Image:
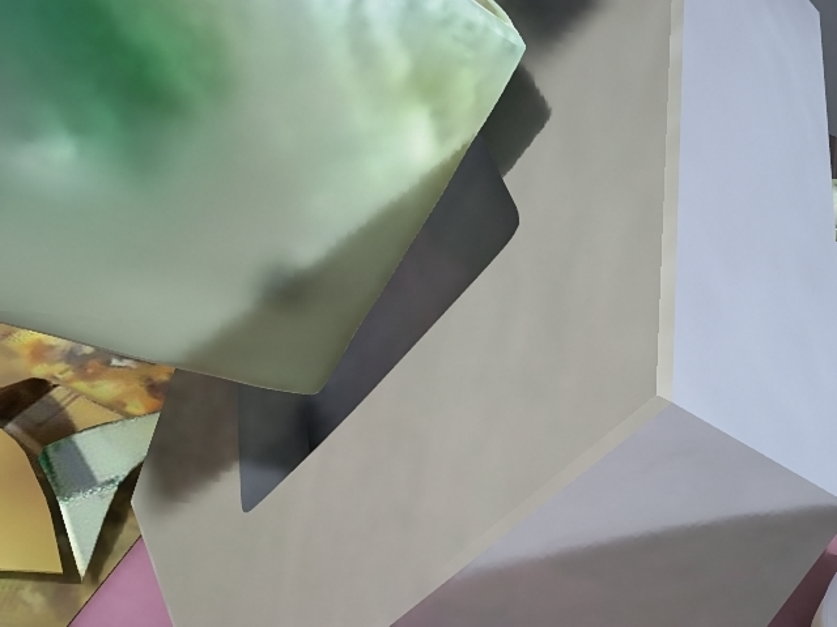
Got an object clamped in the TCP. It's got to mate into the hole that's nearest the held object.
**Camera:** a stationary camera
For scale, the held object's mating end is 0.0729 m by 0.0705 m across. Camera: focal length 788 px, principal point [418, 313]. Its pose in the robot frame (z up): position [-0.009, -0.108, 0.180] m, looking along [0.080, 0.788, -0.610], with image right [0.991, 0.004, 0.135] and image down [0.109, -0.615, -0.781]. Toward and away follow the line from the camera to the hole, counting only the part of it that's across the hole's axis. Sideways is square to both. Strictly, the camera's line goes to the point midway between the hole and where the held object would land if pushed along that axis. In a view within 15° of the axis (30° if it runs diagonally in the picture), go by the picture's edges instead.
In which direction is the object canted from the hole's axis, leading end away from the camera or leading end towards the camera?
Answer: Towards

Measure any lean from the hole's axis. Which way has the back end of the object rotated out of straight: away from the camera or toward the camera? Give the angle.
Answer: Away from the camera, 2°

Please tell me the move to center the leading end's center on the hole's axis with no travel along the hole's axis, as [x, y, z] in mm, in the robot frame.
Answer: [-9.2, -8.2, -17.2]

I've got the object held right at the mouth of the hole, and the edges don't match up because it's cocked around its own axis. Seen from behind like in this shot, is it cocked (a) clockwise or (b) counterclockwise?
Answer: b

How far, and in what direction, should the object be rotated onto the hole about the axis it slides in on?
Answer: 3 degrees clockwise

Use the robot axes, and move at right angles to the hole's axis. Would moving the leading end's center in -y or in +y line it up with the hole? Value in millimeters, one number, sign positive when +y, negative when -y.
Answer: -8.2

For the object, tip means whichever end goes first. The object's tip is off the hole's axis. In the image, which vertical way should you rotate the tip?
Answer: Down

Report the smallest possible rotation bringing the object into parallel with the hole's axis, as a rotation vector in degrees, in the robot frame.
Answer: [-2, 9, -1]

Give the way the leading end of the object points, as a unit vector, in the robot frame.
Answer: [0.90, 0.20, -0.38]

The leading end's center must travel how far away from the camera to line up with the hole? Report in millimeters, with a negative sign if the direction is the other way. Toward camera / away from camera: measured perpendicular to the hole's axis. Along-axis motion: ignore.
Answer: 1.8

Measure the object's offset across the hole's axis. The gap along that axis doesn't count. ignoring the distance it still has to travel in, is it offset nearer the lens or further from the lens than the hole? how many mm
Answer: nearer the lens, 1.8 mm

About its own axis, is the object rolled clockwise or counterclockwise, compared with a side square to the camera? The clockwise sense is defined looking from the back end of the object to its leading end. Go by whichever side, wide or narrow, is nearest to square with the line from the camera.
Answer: Clockwise

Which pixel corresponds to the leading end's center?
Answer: [376, 144]

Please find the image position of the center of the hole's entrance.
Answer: [340, 255]

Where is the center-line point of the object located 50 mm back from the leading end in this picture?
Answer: [95, 23]

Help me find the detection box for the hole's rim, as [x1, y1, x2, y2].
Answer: [237, 24, 529, 528]

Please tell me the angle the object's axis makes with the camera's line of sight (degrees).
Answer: 70 degrees

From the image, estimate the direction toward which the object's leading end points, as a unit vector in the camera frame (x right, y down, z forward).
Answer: [0.84, 0.28, 0.46]

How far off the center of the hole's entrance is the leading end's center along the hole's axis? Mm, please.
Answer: 5.7 mm

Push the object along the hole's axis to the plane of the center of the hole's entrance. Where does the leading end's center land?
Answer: [400, 160]

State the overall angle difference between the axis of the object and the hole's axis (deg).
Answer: 9 degrees
